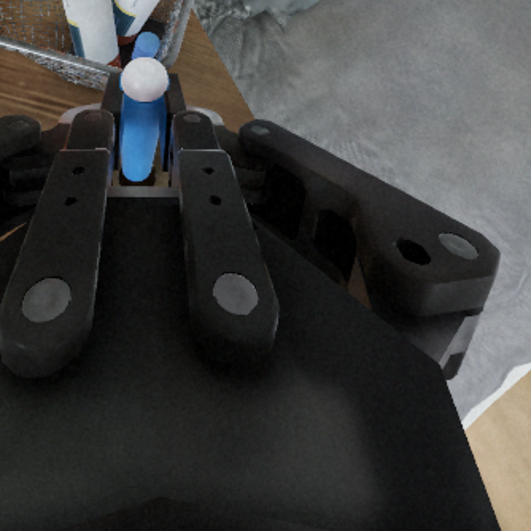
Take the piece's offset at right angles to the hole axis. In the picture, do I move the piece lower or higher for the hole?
Move it lower in the picture.
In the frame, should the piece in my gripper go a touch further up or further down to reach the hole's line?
down
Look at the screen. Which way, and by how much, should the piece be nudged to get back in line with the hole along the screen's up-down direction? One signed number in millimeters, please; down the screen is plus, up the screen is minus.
+4.7 mm
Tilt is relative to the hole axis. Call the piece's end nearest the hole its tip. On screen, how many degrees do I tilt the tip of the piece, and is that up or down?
14°, up
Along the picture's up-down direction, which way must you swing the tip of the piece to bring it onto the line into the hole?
Upward
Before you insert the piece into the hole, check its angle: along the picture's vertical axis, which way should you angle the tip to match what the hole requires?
Up
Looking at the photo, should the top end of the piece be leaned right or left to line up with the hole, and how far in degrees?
Left, 2°
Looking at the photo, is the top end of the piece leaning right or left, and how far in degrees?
Right, 2°
